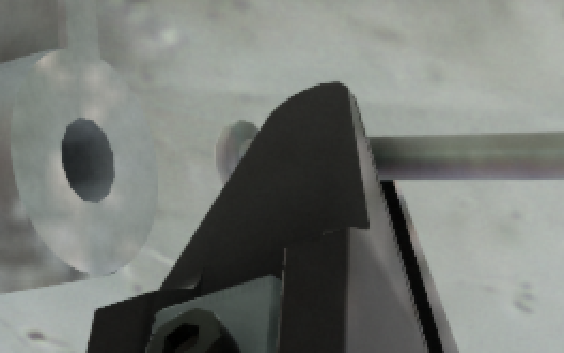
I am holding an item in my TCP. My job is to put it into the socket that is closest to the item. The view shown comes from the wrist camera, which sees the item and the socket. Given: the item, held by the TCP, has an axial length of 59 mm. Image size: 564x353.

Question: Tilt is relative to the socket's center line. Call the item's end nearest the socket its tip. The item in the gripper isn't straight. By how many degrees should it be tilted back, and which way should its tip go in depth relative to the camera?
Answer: 10°, tip toward the camera
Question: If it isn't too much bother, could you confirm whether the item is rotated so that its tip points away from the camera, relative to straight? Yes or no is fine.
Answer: Yes
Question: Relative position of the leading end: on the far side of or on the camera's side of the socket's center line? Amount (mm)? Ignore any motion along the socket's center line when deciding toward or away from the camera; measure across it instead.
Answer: 3 mm to the far side
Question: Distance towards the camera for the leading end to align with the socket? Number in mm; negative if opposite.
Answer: 3
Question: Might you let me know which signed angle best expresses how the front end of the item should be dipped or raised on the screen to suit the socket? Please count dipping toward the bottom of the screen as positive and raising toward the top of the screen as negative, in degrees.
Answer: +8°
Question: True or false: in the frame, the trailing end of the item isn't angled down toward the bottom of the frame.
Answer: False
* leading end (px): [226, 157]
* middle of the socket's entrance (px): [88, 160]
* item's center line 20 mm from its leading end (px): [399, 153]
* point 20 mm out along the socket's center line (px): [260, 121]
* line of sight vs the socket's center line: 52°
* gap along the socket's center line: 14 mm
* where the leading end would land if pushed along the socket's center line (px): [111, 181]
